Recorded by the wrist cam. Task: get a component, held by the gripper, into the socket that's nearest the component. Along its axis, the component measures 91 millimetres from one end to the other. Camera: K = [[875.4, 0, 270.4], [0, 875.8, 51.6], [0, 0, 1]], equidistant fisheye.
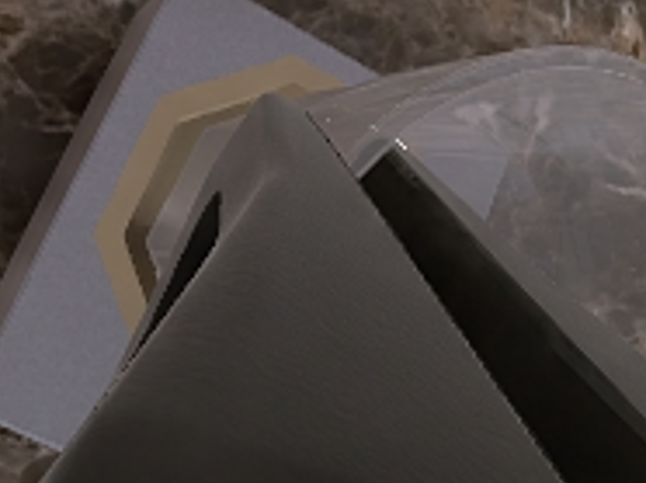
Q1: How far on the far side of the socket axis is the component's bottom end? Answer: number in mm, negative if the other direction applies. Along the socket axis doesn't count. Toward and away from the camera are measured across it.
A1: -0.4
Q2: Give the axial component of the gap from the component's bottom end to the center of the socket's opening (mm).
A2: 8.8
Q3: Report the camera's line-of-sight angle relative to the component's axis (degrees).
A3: 23.7
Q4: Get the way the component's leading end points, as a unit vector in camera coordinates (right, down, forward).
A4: [-0.31, 0.00, 0.95]
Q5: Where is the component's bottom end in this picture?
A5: (299, 246)
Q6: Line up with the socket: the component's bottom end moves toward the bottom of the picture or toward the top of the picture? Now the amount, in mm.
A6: 0.5 mm up
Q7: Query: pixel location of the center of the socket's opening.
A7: (286, 244)
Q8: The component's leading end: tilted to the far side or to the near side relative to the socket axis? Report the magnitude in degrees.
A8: 1.2° to the far side
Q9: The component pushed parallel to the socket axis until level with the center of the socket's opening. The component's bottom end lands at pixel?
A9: (284, 246)
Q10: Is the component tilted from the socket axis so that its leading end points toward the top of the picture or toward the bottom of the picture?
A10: up
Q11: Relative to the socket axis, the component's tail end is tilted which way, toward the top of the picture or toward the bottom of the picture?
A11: down
